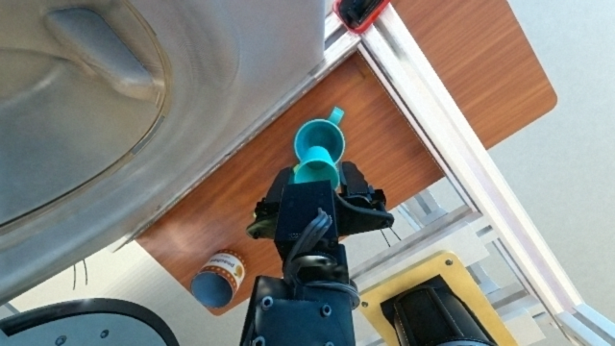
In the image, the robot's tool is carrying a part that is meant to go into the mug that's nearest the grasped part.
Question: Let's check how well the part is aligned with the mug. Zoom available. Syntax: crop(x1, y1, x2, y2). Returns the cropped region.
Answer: crop(270, 90, 380, 200)
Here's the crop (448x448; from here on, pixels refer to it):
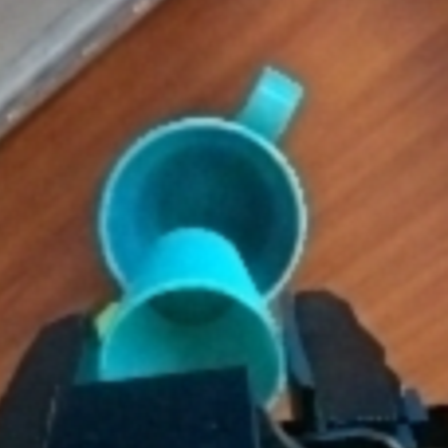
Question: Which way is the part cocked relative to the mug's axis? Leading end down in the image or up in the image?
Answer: up
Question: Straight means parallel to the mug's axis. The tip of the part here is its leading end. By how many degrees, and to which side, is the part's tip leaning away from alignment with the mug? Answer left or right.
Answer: 2 degrees, left
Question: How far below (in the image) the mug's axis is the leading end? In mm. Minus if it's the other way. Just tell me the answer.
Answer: 14.2
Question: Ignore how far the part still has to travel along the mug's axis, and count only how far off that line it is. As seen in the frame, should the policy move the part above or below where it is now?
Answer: Above
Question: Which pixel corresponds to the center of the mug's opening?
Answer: x=200, y=225
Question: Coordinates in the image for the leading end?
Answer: x=191, y=278
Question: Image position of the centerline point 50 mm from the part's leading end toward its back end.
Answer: x=191, y=361
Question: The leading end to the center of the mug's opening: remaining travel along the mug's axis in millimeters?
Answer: Hard to tell when looking along the axis: roughly 0 to 9 mm. A side view would settle it.
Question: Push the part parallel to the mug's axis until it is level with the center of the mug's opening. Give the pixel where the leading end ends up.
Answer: x=192, y=274
